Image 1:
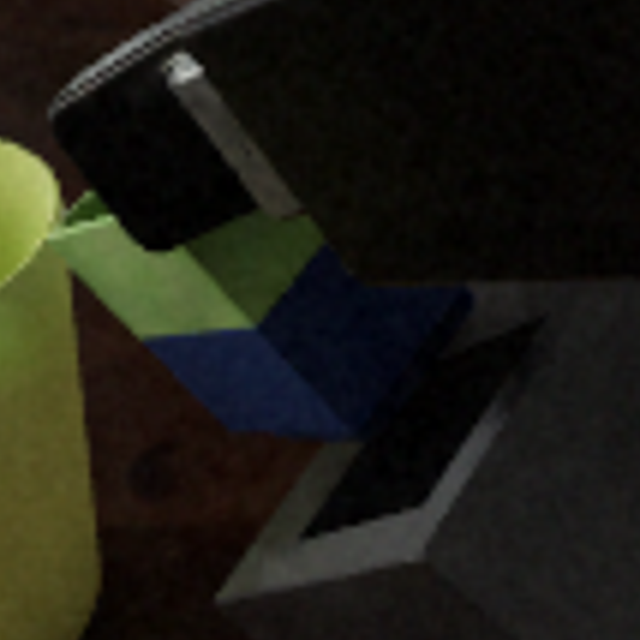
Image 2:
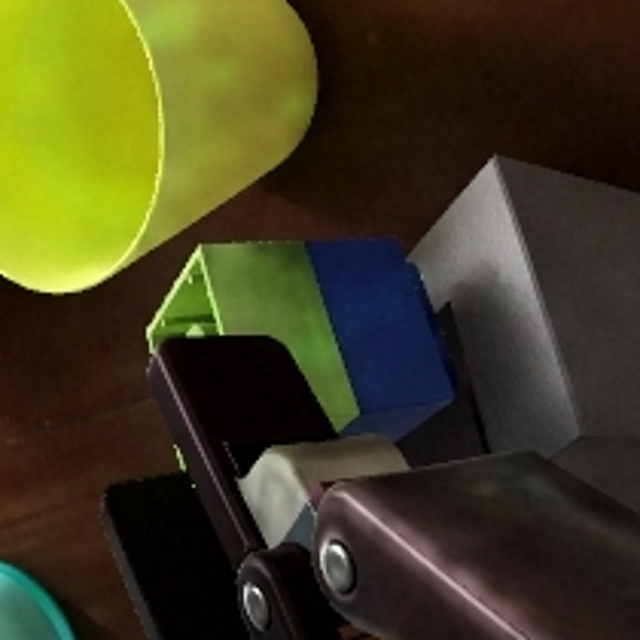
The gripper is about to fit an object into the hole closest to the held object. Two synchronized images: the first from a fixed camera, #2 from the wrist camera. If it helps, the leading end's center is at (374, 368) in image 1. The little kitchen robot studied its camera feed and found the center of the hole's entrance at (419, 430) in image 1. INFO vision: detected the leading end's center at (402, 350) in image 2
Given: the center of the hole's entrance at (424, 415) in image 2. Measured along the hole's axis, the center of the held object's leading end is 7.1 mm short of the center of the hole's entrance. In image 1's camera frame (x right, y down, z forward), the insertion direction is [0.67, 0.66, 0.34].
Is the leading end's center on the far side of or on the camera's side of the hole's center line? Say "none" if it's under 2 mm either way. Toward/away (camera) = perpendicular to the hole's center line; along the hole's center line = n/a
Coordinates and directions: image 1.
Far side
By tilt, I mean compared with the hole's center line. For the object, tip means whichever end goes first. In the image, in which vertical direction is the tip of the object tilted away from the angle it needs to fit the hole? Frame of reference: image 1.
Down
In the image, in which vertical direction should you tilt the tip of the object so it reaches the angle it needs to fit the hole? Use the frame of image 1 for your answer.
Up
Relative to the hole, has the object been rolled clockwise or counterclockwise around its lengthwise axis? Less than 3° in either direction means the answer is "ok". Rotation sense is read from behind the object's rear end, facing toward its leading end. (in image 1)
Clockwise
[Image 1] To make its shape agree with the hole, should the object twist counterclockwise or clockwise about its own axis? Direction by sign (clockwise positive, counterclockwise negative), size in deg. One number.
-5
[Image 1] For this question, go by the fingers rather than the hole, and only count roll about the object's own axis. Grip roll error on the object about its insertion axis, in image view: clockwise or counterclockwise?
clockwise
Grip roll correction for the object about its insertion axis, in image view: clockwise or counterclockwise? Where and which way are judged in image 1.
counterclockwise
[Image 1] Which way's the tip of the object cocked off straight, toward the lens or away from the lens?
Away
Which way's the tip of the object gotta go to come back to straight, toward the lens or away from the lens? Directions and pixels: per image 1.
Toward
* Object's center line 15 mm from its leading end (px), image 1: (306, 292)
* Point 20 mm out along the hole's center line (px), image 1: (310, 326)
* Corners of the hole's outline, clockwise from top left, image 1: (415, 370), (551, 312), (423, 506), (295, 543)
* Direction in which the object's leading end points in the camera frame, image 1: [0.55, 0.66, 0.51]
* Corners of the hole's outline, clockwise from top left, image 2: (449, 299), (491, 456), (400, 525), (369, 382)
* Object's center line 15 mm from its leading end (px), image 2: (334, 358)
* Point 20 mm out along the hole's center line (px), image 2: (332, 409)
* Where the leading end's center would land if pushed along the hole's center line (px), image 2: (434, 354)
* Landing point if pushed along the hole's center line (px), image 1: (410, 403)
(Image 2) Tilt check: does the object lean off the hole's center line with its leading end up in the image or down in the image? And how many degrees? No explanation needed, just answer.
11° up
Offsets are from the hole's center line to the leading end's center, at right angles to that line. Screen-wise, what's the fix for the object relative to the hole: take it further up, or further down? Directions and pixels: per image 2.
Take it further down on the screen.
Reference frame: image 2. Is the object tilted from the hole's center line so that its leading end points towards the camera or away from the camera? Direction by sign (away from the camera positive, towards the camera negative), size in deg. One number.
4
